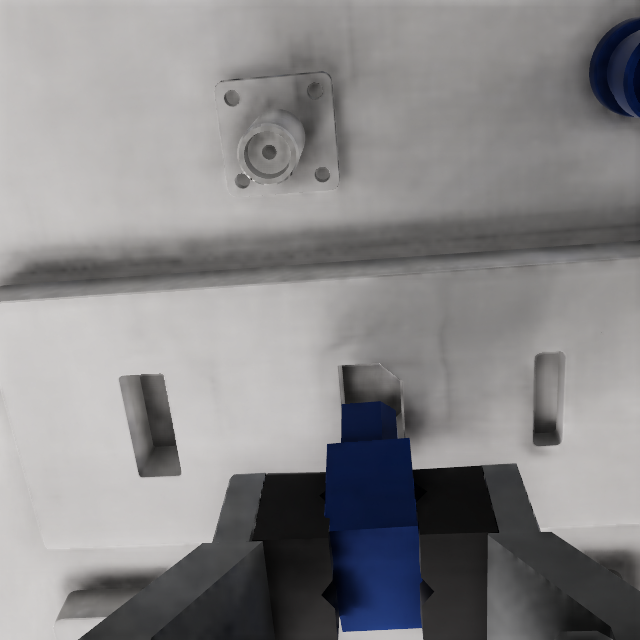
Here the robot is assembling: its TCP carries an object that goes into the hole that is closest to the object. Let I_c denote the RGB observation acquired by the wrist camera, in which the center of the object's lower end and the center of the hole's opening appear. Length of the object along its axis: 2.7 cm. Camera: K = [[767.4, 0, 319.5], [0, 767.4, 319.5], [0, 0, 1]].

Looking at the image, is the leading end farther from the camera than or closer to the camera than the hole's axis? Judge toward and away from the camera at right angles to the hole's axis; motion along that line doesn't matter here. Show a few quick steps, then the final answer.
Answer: Leading end at (372, 441), hole at (373, 415)
Gap along the axis ≈ 4.7 mm
Pushed straight in, it lands at (372, 426)
Its miss has a component of 11.2 px farther from the camera
Scale that way ≈ 5.28 px/mm
Offset = 11.2 / 5.28 = 2.1 mm
=> Farther
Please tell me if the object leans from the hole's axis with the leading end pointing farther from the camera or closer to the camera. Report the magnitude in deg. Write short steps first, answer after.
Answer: Leading end at (372, 441)
20 mm back along its center line: (376, 541)
If it were straight, that would be at (375, 519)
The difference has a component of 24.0 px farther from the camera
At about 5.95 px/mm, that's 24.0 / 5.95 = 4.0 mm
Its back end leans asin(4.0 / 20) = 12° that way, so its leading end points closer to the camera
=> Closer, 12°
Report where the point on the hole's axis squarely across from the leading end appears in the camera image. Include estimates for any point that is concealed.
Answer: (373, 429)
